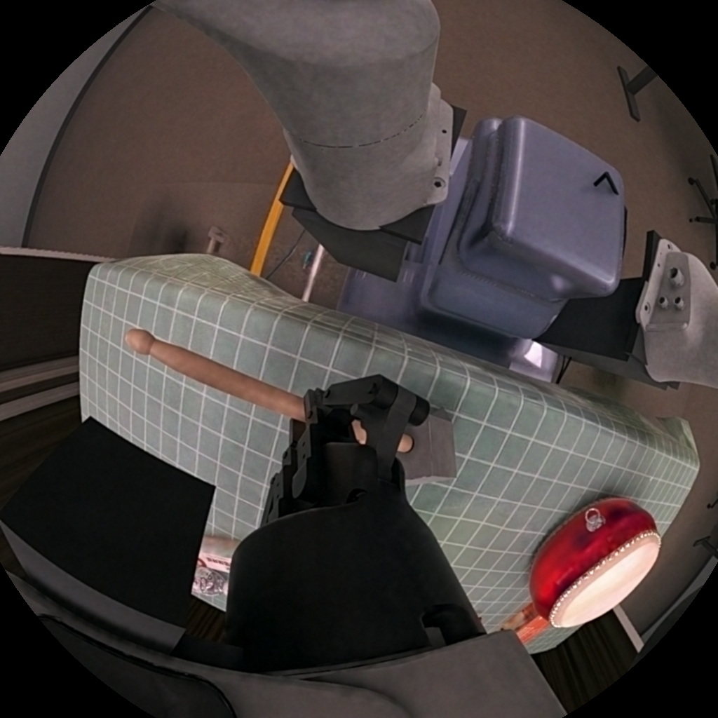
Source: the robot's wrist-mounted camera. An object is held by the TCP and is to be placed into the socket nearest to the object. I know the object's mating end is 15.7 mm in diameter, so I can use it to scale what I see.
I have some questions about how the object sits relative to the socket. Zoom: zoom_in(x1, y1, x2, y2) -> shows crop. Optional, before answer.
zoom_in(370, 390, 470, 490)
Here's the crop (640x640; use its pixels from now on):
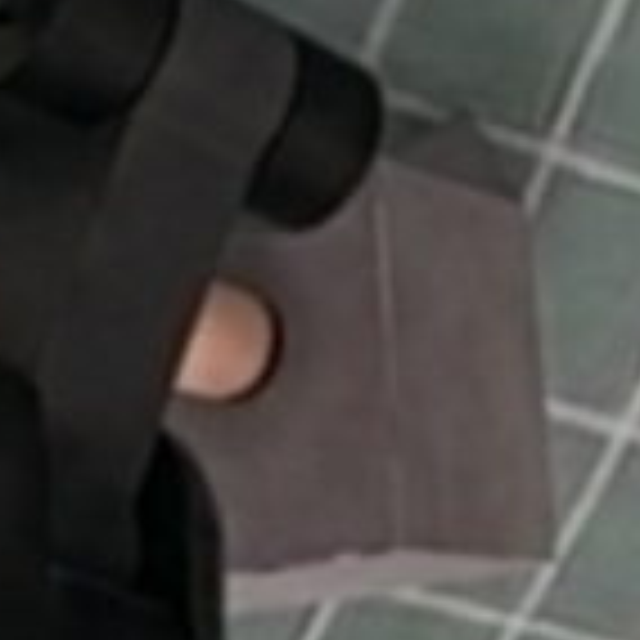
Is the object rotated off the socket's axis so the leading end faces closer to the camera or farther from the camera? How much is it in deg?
2 degrees farther
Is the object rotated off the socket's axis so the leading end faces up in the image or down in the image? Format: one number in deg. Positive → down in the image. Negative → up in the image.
+3
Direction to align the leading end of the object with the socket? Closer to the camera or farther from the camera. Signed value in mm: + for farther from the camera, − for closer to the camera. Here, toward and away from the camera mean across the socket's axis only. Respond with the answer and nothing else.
+1.8
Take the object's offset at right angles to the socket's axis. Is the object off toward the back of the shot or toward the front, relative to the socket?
Toward the front
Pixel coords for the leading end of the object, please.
(238, 347)
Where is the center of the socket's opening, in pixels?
(240, 346)
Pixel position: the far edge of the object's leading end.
(203, 339)
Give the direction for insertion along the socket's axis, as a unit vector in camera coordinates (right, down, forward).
[0.79, 0.34, 0.51]
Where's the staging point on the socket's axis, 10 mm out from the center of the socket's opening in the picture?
(191, 335)
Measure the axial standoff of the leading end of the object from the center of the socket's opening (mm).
2.1
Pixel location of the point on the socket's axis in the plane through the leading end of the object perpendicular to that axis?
(230, 344)
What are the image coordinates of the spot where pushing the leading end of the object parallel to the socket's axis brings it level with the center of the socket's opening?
(248, 349)
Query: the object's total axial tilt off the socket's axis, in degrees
3
